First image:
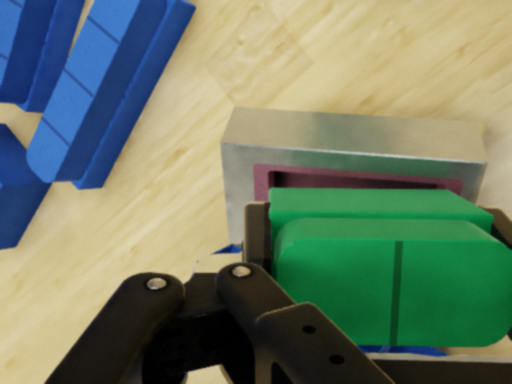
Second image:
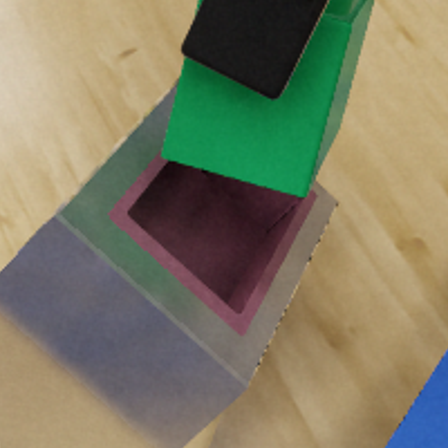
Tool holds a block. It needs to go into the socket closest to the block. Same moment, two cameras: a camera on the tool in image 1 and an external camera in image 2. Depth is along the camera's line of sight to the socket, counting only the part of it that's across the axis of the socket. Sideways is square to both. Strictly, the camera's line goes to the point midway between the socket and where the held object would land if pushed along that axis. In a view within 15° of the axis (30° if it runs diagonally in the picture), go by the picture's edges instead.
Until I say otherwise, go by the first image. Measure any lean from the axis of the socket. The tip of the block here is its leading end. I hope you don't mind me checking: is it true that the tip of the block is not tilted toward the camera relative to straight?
Yes
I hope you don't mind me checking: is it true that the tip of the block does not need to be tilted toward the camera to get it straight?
No
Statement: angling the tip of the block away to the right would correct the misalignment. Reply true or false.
true
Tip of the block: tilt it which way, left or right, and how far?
9.5° to the right
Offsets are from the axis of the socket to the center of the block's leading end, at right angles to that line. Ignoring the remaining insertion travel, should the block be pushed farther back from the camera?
Yes.
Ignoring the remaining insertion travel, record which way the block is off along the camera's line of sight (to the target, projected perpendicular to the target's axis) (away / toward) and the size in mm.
Toward, 4 mm
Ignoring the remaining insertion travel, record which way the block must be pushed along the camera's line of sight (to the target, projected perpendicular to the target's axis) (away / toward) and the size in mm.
Away, 4 mm
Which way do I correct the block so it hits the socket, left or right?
left
